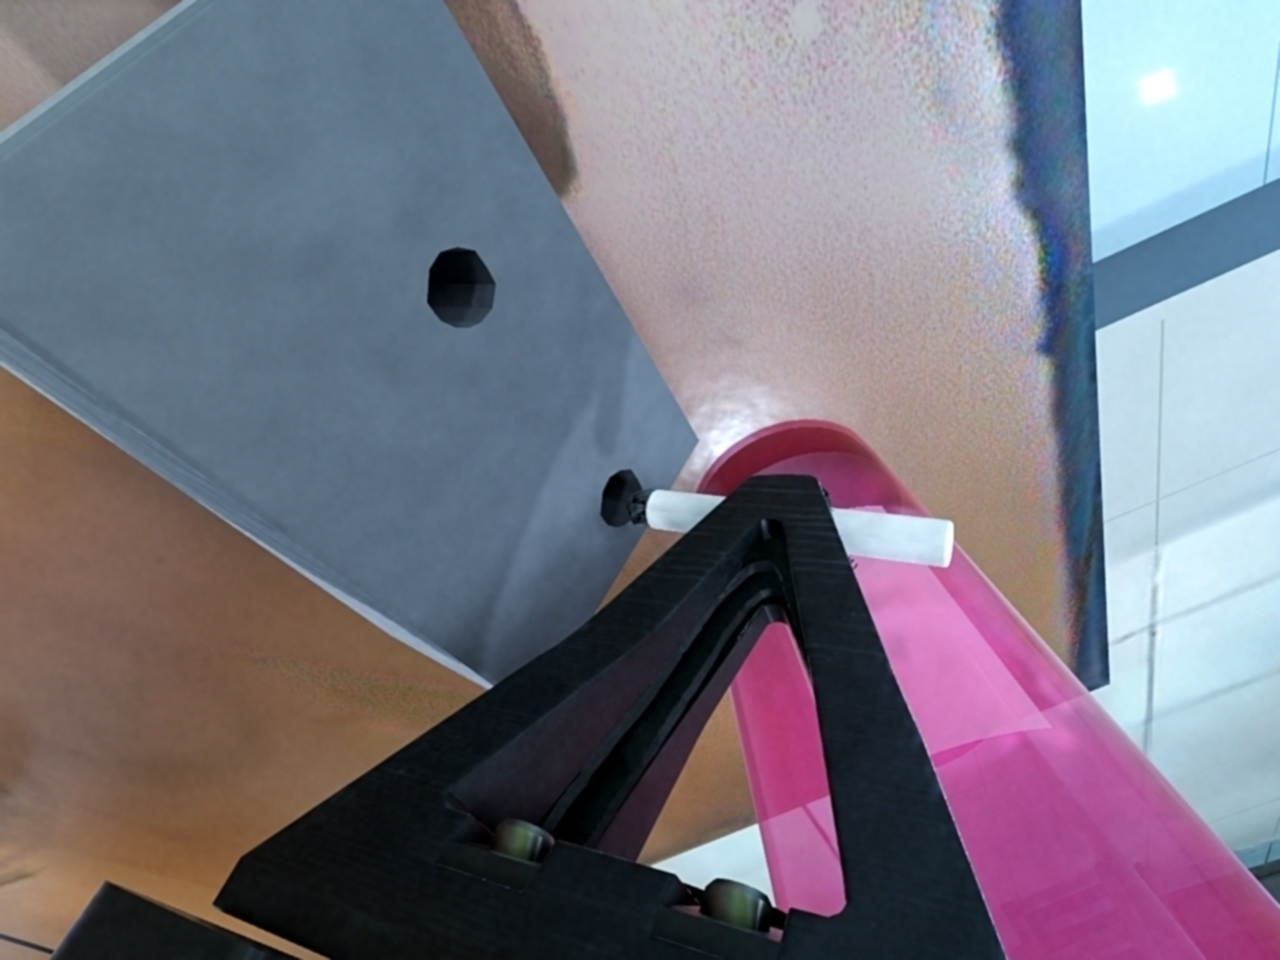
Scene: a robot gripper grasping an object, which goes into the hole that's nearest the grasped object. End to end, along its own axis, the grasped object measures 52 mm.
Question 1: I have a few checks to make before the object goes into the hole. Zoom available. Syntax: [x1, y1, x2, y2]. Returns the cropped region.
[520, 370, 730, 580]
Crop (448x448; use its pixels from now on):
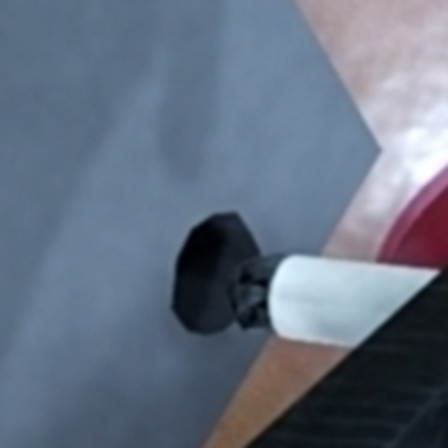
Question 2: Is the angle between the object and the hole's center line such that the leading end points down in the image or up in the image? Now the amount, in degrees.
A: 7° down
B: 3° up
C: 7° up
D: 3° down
A
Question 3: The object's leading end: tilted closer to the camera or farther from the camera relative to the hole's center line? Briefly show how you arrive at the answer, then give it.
Leading end at (228, 287)
10 mm back along its center line: (339, 300)
If it were straight, that would be at (325, 311)
The difference has a component of 13.4 px farther from the camera
At about 7.45 px/mm, that's 13.4 / 7.45 = 1.8 mm
Its tail end leans asin(1.8 / 10) = 10° that way, so its leading end points closer to the camera
=> Closer
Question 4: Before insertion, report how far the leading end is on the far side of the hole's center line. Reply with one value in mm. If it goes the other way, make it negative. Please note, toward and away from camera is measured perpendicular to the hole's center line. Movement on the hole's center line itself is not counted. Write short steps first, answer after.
Leading end at (228, 287), hole at (217, 277)
Gap along the axis ≈ 5.8 mm
Pushed straight in, it lands at (177, 274)
Its miss has a component of 39.1 px closer to the camera
Scale that way ≈ 7.64 px/mm
Offset = 39.1 / 7.64 = 5.1 mm
=> -5.1
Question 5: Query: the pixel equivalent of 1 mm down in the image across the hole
11.6
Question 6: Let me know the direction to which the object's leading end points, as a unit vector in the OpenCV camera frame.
[-0.88, -0.09, 0.47]
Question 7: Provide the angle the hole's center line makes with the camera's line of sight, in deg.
50
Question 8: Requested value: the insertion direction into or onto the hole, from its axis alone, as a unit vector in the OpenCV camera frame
[-0.76, -0.17, 0.63]
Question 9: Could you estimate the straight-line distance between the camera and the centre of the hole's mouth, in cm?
13.5 cm
